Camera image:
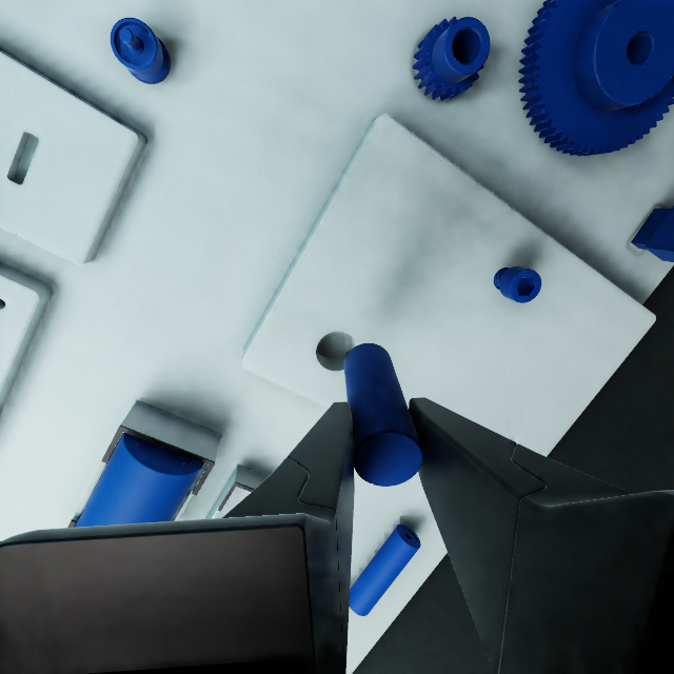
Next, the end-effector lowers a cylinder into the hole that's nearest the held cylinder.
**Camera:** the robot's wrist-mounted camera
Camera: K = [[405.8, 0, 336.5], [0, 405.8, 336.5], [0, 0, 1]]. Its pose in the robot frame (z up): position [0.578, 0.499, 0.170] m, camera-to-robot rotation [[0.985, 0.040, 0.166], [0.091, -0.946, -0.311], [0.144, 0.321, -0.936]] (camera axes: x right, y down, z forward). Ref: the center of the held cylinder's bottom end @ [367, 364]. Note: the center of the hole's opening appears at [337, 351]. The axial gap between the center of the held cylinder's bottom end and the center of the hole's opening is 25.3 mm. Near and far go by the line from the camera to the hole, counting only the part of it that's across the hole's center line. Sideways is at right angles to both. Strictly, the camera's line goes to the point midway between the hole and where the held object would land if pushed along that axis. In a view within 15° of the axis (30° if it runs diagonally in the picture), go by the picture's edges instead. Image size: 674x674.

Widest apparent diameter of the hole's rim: 42 px
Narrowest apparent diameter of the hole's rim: 39 px
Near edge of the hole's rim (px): [328, 333]
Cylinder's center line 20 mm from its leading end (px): [374, 394]
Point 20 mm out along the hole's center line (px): [345, 371]
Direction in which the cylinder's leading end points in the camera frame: [-0.03, -0.38, 0.92]
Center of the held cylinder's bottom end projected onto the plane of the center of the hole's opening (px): [353, 339]

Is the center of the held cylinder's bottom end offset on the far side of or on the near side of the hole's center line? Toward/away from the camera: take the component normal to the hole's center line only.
Near side

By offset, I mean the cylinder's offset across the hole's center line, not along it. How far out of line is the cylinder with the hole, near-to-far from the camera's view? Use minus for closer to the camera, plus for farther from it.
-1.5 mm

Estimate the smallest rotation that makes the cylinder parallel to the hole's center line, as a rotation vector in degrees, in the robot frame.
[-4, 6, 0]

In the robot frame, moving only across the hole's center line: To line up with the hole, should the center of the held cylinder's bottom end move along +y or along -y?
-y

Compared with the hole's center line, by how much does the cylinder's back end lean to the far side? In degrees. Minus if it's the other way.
1

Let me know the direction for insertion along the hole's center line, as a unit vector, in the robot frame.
[0.00, 0.00, -1.00]

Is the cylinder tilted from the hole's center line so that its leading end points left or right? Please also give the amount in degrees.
Right, 8°

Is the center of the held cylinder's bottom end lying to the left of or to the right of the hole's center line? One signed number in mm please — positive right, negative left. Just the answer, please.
8.0

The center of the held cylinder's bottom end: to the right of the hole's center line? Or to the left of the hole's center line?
Right
